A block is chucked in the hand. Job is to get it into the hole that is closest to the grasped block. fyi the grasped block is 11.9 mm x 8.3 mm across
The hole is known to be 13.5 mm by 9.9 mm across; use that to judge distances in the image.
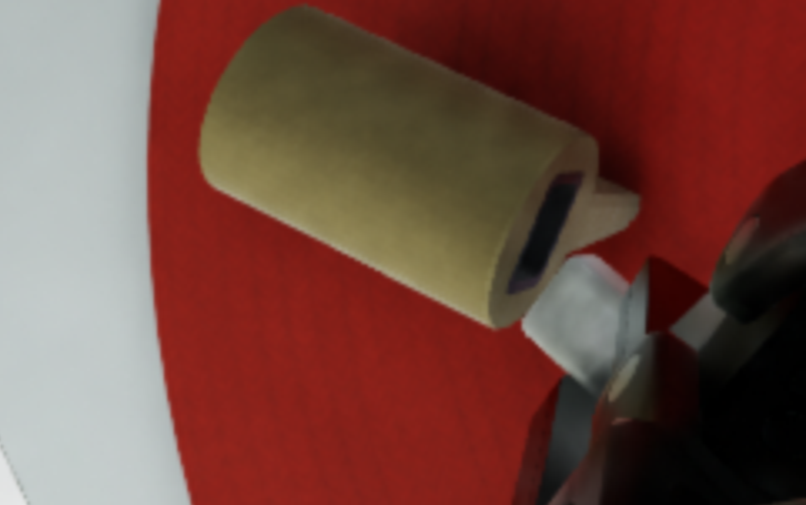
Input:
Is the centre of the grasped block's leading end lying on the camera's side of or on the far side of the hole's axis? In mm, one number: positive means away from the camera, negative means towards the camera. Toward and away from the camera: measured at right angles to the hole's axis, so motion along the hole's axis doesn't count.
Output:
-0.6
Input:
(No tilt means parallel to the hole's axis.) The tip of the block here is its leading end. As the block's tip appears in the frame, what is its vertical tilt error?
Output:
Tip tilted up
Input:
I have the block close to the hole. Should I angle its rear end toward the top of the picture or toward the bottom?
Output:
Top
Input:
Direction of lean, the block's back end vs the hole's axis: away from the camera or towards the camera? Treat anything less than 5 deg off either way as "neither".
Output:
neither
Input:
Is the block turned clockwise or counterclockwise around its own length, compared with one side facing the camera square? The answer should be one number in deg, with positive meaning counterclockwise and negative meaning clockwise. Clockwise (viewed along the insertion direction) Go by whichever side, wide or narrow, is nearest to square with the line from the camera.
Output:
17
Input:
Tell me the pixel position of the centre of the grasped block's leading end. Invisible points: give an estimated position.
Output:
(554,287)
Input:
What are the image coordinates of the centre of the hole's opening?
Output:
(546,231)
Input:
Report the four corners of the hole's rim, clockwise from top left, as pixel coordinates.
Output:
(552,185), (579,182), (539,275), (511,283)
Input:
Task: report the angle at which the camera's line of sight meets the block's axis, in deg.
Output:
73 deg
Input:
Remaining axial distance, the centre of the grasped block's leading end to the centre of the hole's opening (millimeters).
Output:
4.6 mm
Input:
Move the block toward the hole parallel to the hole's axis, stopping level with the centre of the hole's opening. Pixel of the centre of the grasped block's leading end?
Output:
(524,272)
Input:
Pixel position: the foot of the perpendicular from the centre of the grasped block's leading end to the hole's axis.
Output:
(576,246)
